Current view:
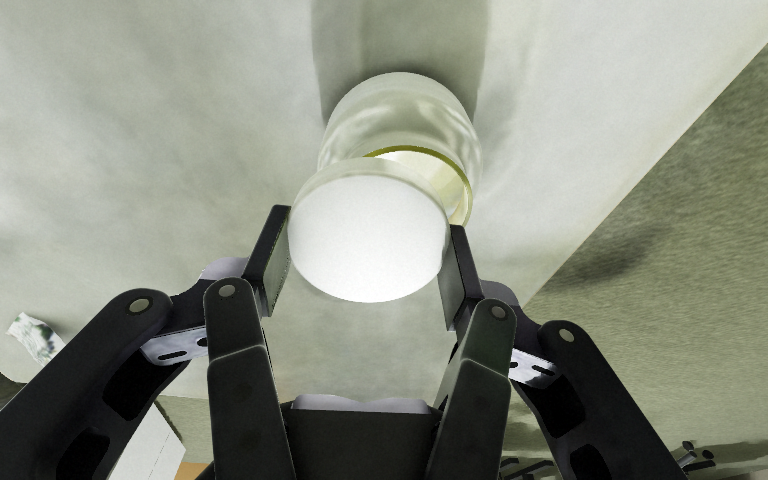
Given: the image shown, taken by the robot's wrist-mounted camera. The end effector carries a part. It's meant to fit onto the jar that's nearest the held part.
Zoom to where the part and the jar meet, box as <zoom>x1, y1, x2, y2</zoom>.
<zoom>260, 40, 570, 350</zoom>
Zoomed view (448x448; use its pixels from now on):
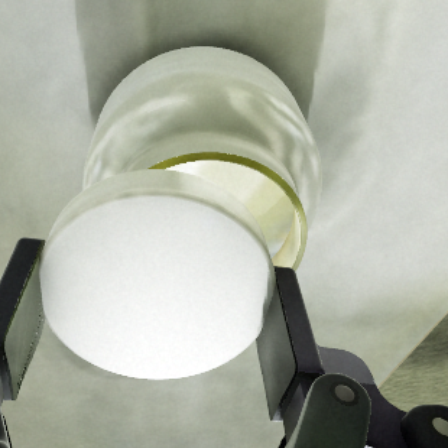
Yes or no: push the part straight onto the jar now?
No. Tilt the part's rear end 4 degrees to the far side, pivoting on its leading end. Move the part 13.7 mm right and 4.5 mm to the near side. Then slide it straight on.
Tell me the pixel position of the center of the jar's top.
[205, 249]
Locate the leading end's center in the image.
[158, 273]
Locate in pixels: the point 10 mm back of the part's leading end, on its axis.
[157, 295]
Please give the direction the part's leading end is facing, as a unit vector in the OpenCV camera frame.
[-0.01, -0.61, 0.79]
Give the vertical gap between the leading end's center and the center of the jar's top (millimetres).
5.6 mm
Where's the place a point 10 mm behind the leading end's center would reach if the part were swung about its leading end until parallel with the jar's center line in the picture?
[156, 297]
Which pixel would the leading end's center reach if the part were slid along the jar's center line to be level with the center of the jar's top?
[158, 261]
